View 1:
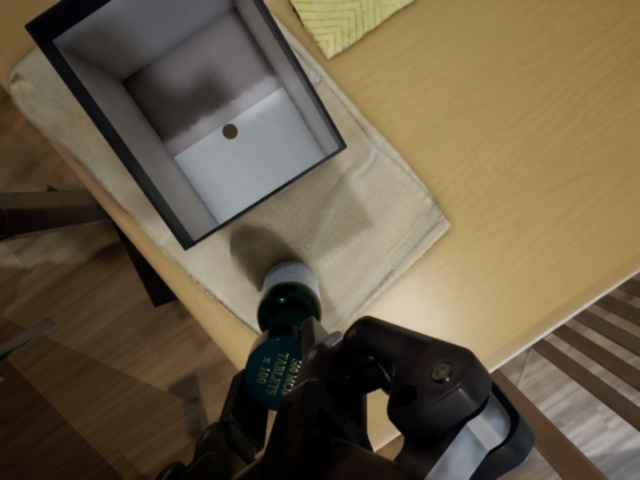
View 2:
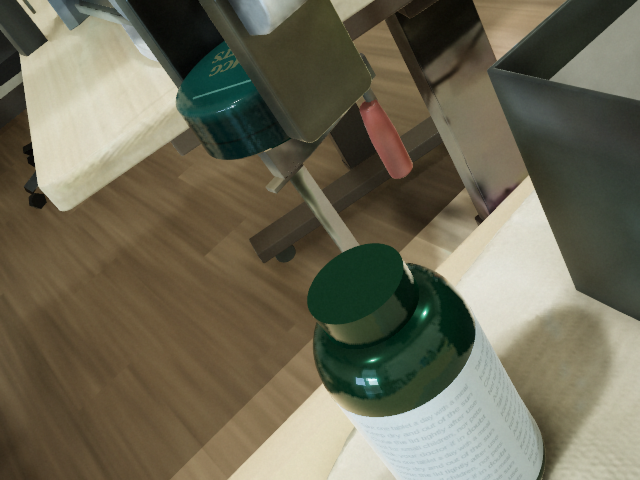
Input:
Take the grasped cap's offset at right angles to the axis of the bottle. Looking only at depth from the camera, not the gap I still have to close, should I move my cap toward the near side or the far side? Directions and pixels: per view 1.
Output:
Toward the far side.
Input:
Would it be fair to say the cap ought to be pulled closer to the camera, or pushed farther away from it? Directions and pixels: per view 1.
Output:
pushed
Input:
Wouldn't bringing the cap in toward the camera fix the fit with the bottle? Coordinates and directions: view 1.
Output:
No
